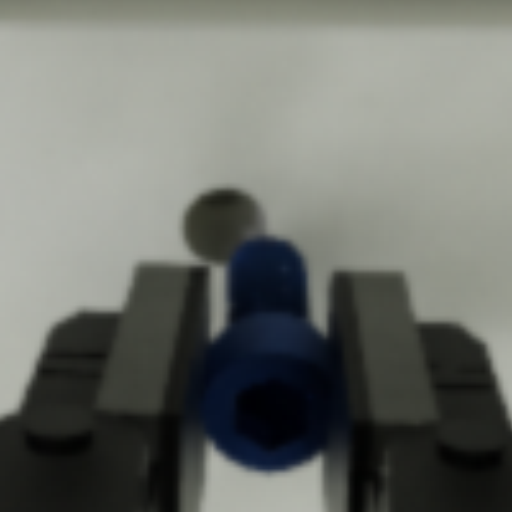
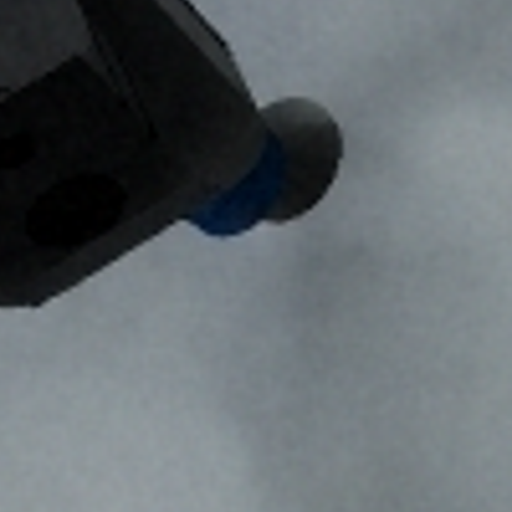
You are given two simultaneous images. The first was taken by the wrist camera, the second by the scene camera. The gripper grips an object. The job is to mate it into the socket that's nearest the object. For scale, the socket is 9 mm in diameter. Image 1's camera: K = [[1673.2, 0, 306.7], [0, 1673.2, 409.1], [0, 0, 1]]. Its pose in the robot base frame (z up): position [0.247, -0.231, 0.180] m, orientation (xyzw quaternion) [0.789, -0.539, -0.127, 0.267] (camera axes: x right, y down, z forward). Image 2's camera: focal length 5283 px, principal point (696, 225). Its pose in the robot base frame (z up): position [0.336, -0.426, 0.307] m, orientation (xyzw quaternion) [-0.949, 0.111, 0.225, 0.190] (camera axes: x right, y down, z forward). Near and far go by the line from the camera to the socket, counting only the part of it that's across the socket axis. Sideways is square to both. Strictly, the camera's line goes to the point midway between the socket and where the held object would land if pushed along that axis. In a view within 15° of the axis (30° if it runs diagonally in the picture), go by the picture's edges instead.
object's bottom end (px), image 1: (266, 269)
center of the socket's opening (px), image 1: (225, 228)
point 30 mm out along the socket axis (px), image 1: (240, 380)
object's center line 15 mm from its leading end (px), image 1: (268, 339)
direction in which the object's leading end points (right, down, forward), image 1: [-0.03, -0.52, 0.85]
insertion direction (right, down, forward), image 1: [-0.09, -0.56, 0.83]
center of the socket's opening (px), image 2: (283, 159)
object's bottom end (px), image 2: (237, 181)
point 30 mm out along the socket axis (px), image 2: (35, 10)
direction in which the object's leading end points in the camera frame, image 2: [0.46, 0.38, 0.80]
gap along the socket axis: 7 mm
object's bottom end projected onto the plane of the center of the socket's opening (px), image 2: (291, 213)
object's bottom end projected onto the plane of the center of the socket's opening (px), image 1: (262, 238)

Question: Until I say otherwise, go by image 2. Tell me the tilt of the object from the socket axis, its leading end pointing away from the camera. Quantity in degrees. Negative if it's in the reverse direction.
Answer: -2

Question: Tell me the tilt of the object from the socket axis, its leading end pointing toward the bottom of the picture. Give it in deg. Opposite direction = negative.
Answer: 4

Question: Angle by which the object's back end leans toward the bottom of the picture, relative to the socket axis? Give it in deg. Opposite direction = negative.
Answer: -4

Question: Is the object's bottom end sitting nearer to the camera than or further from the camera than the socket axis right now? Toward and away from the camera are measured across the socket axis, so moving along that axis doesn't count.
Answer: nearer

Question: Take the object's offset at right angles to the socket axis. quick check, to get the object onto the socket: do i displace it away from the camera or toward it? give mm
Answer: away from the camera, 3 mm

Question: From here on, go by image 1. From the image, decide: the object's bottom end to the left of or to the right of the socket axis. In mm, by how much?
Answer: 4 mm right
